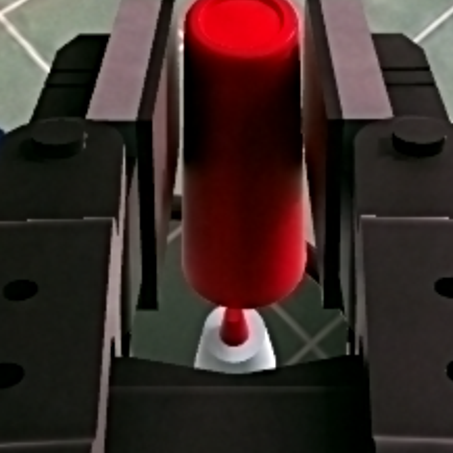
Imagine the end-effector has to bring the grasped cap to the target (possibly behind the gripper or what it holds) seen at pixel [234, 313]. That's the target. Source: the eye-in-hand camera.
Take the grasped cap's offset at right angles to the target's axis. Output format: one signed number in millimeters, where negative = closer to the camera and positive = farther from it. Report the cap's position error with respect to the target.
-4.1

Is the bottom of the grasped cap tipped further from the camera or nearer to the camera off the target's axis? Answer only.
nearer

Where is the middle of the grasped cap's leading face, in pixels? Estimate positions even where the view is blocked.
[243, 258]

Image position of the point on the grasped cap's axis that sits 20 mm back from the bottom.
[242, 160]

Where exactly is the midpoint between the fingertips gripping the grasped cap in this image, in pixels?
[241, 89]

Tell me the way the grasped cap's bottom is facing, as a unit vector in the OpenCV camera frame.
[-0.01, 0.78, 0.63]

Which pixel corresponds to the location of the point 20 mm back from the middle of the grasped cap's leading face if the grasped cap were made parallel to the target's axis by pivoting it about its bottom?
[242, 184]

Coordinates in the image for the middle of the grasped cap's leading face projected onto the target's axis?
[231, 231]

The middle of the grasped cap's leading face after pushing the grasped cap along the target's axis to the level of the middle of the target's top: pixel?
[244, 338]
